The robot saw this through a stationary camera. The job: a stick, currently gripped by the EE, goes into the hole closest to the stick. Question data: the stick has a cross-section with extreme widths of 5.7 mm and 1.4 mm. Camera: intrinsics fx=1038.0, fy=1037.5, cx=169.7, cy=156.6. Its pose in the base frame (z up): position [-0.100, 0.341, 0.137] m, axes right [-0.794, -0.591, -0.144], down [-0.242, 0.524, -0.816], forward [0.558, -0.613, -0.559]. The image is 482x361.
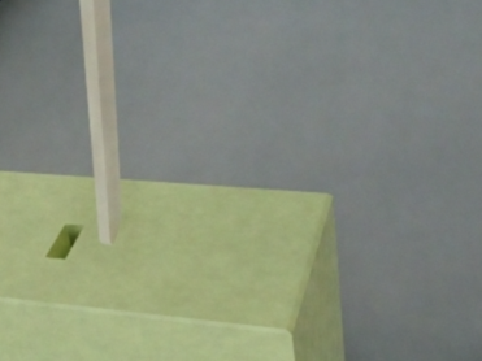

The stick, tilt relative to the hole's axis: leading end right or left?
Left

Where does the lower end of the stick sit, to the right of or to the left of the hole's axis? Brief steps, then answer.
Leading end at [111, 235], hole at [65, 241]
Gap along the axis ≈ 5.2 mm
Pushed straight in, it lands at [118, 266]
Its miss has a component of 45.6 px right
Scale that way ≈ 7.49 px/mm
Offset = 45.6 / 7.49 = 6.1 mm
Final answer: Right

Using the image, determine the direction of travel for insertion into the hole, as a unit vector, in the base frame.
[0.00, 0.00, -1.00]

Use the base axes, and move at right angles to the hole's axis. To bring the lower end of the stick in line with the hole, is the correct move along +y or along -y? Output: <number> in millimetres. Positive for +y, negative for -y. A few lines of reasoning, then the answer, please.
Move right ≈ -6.1 mm, along [-0.66, -0.75, 0.00]
Move to the far side ≈ 8.1 mm, along [0.75, -0.66, 0.00]
y: -6.1 × -0.75 + 8.1 × -0.66 = -0.8 mm
Final answer: -0.8

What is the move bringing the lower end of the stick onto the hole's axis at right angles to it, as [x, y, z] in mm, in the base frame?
[10.1, -0.8, 0.0]

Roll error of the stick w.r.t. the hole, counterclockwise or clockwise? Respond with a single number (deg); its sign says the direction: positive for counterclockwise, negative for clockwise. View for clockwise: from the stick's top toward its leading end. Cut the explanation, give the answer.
4

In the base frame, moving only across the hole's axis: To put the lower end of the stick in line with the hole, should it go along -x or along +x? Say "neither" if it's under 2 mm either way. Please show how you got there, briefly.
Move right ≈ -6.1 mm, along [-0.66, -0.75, 0.00]
Move to the far side ≈ 8.1 mm, along [0.75, -0.66, 0.00]
x: -6.1 × -0.66 + 8.1 × 0.75 = 10.1 mm
Final answer: +x

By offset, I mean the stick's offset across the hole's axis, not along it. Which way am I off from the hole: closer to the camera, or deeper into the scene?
Closer to the camera.

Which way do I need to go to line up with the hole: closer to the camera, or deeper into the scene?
Deeper into the scene.

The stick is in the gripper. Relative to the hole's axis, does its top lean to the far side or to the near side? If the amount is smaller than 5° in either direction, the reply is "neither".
Near side

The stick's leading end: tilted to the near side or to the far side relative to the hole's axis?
Far side
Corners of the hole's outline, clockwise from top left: [65, 223], [84, 225], [65, 259], [45, 257]
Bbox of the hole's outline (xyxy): [45, 223, 84, 259]
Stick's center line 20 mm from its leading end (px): [103, 123]
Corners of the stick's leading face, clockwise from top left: [111, 221], [121, 222], [111, 251], [101, 249]
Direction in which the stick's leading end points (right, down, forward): [0.00, 0.70, 0.72]
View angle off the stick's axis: 40°
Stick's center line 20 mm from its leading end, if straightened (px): [81, 104]
